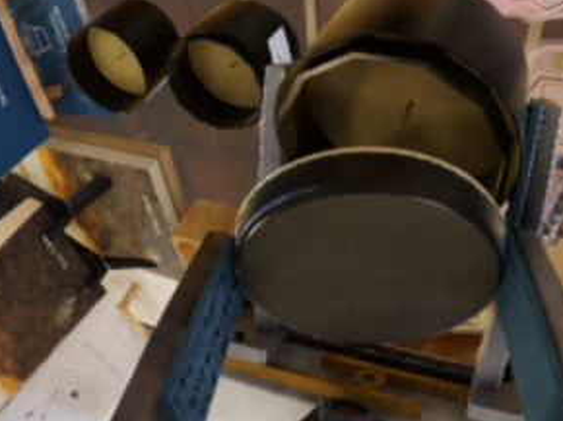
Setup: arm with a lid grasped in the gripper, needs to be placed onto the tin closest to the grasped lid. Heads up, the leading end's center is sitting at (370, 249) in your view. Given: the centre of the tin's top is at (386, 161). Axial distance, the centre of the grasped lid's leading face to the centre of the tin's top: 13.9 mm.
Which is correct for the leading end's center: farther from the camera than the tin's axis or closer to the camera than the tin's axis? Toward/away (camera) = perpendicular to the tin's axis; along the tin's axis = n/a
Farther

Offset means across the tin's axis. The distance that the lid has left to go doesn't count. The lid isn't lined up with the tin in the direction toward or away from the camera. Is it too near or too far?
Too far

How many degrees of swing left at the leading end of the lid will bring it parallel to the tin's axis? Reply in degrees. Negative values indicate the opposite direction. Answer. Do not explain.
-15

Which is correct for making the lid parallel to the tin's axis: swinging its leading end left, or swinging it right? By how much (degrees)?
Right, 15 deg
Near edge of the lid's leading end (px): (409, 149)
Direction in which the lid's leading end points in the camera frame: [0.03, -0.81, 0.58]
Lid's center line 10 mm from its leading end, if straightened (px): (358, 280)
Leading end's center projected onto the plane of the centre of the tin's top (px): (384, 210)
